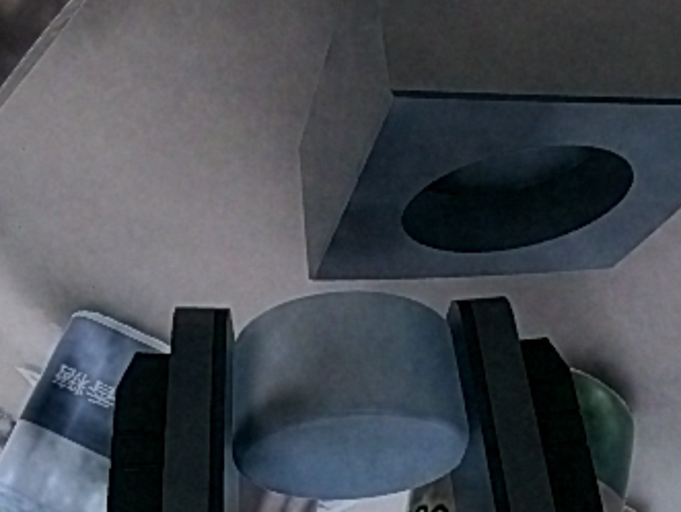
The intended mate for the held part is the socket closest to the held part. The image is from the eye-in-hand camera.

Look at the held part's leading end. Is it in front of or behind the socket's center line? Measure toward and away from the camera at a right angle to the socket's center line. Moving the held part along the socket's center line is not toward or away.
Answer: Behind
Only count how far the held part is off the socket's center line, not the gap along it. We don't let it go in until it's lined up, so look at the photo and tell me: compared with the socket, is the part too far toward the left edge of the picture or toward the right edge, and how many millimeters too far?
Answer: Toward the left edge, 26.9 mm
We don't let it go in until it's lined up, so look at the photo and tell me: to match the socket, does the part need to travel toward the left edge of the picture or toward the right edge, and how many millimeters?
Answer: Toward the right edge, 26.9 mm
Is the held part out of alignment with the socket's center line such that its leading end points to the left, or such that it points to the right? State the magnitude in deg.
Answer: Left, 1°
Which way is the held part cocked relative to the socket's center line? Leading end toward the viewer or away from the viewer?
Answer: Away
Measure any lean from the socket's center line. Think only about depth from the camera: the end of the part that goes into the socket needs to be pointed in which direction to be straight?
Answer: Toward the camera
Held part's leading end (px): [343, 348]
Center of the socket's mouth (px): [519, 205]
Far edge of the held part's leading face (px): [360, 395]
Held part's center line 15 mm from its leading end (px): [352, 448]
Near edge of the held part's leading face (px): [321, 288]
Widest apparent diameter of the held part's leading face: 220 px
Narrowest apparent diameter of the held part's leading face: 110 px
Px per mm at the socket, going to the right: 7.0
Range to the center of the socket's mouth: 11.4 cm
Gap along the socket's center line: 16.4 mm
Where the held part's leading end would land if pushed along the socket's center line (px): [332, 239]
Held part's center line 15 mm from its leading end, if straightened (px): [354, 456]
